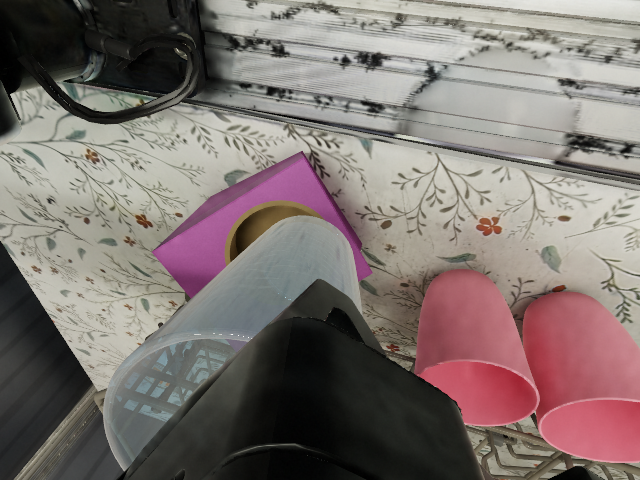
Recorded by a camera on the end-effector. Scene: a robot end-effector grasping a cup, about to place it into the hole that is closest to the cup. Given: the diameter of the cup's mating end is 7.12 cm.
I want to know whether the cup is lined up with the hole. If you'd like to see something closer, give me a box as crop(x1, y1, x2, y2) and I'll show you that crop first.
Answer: crop(150, 110, 400, 360)
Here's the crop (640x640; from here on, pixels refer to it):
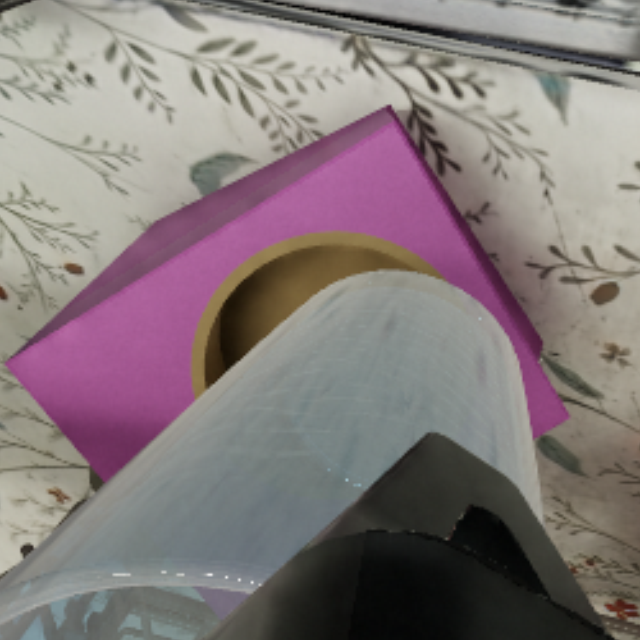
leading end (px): (397, 388)
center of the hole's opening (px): (337, 372)
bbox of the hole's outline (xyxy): [204, 244, 466, 488]
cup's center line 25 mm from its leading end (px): (382, 430)
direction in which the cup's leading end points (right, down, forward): [0.10, -0.34, 0.93]
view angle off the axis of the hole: 20.4°
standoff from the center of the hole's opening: 14.9 mm
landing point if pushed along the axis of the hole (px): (393, 369)
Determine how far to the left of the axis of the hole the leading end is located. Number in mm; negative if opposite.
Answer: -15.8
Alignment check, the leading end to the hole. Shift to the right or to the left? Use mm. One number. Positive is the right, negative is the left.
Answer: -15.8
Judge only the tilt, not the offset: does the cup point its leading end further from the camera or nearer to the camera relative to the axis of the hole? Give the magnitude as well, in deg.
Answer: 1.5° nearer
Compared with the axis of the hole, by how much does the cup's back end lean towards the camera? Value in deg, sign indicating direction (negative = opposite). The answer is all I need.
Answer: -1.5
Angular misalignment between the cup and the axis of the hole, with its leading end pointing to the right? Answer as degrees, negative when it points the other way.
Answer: 12.5
